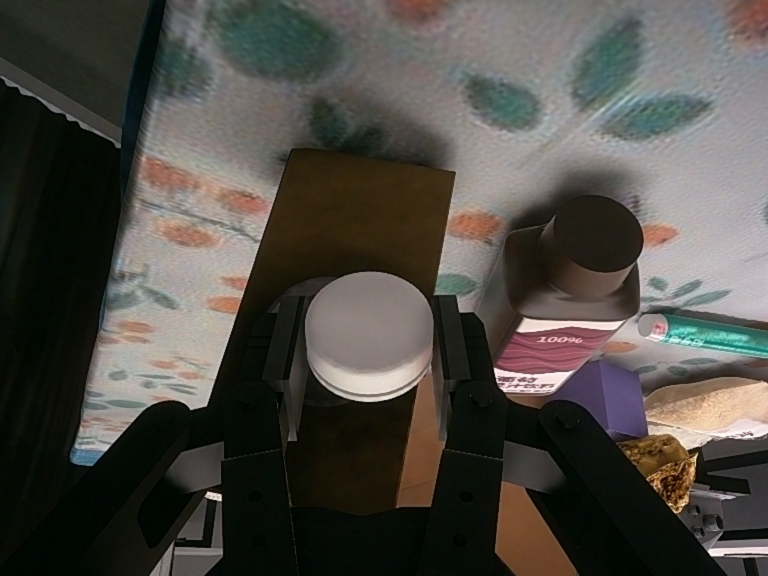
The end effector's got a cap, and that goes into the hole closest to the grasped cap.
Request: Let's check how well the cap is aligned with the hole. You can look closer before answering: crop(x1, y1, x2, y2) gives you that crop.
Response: crop(150, 166, 560, 576)
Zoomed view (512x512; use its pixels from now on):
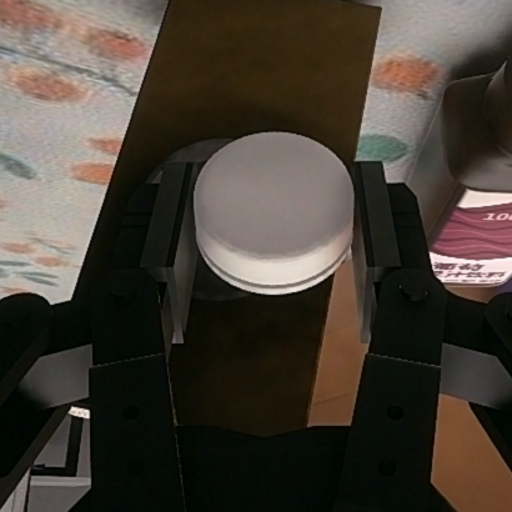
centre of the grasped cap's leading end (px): (274, 225)
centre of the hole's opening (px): (220, 215)
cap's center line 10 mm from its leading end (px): (274, 200)
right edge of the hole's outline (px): (299, 204)
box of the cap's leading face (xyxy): [195, 163, 353, 295]
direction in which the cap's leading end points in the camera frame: [0.00, 0.64, 0.77]
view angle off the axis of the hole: 21°
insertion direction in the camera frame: [-0.01, 0.43, 0.90]
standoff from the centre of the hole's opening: 7.0 mm
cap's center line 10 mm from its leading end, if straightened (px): (274, 210)
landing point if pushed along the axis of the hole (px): (275, 235)
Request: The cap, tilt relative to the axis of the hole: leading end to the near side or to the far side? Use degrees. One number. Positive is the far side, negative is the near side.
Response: -14
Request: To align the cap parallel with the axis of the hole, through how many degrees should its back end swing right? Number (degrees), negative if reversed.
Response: -2
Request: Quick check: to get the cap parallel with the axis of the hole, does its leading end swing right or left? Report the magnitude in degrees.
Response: 2° right
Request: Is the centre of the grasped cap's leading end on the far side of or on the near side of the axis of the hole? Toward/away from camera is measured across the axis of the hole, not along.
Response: near side
